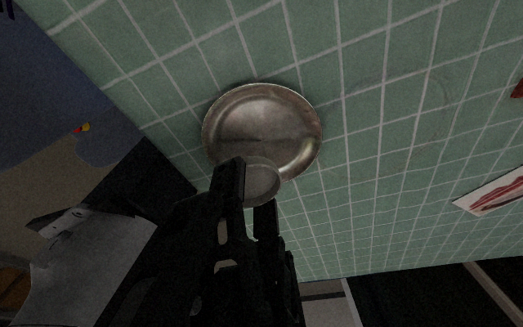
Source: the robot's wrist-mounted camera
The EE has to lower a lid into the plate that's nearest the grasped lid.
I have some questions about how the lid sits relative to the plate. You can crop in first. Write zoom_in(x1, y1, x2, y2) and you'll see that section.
zoom_in(100, 20, 320, 240)
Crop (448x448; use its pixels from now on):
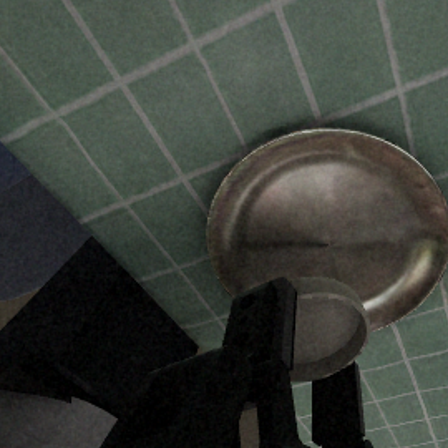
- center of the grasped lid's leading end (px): [306, 324]
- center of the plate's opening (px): [327, 257]
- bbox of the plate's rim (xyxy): [210, 134, 445, 336]
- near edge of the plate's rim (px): [333, 134]
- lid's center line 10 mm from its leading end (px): [310, 340]
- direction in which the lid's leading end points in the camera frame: [-0.23, -0.62, 0.75]
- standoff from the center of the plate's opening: 57.8 mm
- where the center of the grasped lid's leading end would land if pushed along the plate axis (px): [310, 251]
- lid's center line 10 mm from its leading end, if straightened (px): [305, 340]
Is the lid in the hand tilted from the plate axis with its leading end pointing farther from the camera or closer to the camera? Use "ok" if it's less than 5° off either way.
ok
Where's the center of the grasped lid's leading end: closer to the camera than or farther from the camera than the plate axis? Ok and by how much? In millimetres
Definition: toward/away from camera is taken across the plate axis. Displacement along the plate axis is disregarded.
closer, 3.5 mm
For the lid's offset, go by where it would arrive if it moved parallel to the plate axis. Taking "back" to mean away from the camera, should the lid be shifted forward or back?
back
